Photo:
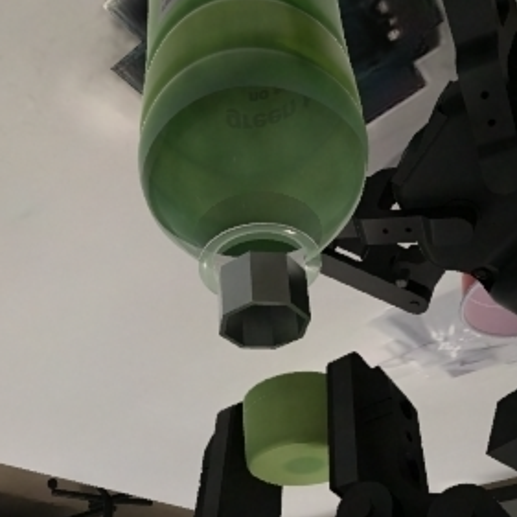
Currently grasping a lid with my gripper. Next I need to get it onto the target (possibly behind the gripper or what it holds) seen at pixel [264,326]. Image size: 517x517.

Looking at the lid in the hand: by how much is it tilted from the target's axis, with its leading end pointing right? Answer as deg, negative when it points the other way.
0

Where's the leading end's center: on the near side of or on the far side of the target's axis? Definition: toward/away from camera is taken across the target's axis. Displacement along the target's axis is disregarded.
Far side

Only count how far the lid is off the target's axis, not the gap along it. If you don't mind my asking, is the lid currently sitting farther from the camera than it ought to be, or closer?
farther

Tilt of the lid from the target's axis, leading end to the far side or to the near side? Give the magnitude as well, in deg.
Far side, 5 deg

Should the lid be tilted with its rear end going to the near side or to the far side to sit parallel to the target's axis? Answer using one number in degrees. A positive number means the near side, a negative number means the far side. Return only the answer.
-5

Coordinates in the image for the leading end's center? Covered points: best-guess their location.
[298, 402]

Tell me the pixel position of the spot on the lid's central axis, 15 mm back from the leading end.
[303, 454]

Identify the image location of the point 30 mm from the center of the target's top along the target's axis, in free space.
[272, 437]

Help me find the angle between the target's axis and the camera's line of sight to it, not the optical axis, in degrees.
58 deg

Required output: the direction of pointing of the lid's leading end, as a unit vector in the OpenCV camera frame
[-0.04, -0.86, 0.50]

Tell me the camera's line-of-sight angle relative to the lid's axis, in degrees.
60 deg

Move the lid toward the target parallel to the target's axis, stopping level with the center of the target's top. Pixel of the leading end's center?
[293, 347]

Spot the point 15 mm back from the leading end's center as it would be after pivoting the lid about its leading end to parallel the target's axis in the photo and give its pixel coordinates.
[303, 456]
